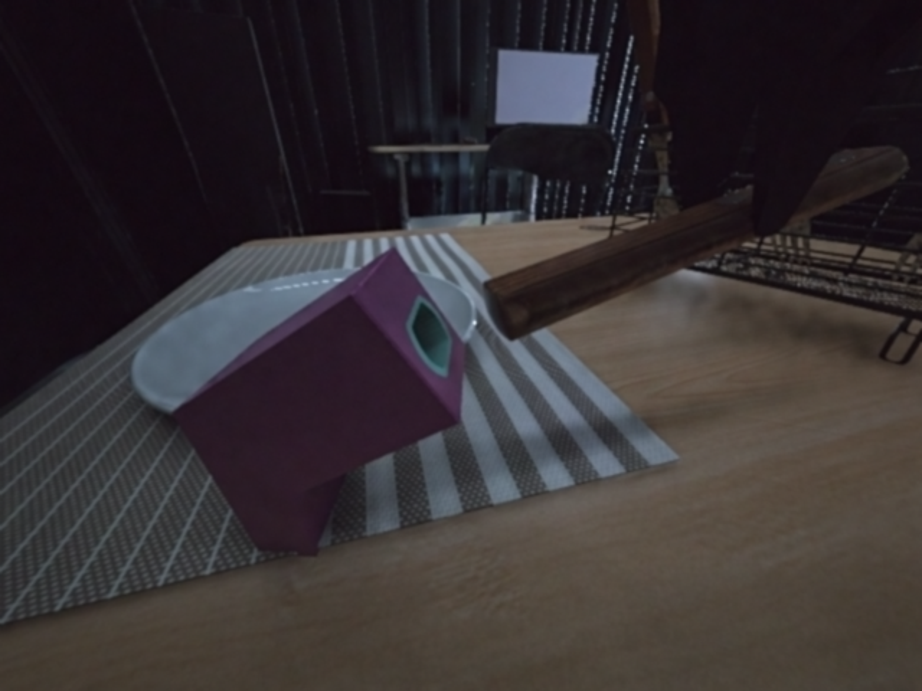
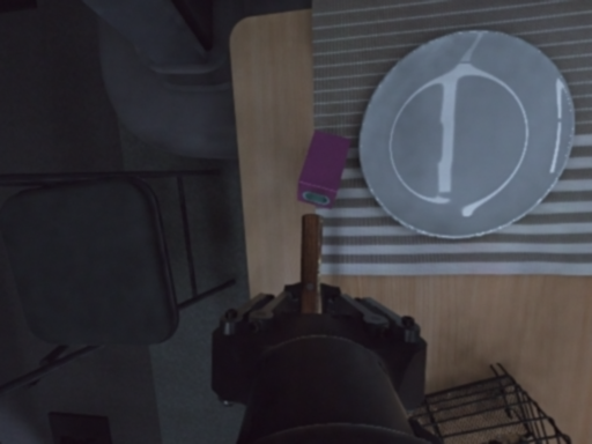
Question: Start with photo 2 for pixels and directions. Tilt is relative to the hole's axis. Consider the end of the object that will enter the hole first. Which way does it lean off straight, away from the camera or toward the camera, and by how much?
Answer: Toward the camera, 14°
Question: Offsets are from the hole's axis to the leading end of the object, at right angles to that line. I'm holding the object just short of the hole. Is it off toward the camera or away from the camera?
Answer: It's off away from the camera.
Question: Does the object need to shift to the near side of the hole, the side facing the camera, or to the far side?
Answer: near
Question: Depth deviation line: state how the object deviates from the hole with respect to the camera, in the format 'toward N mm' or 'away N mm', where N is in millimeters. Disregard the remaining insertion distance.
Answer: away 3 mm
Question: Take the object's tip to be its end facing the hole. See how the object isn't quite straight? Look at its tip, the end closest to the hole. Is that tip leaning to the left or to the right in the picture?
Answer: Left
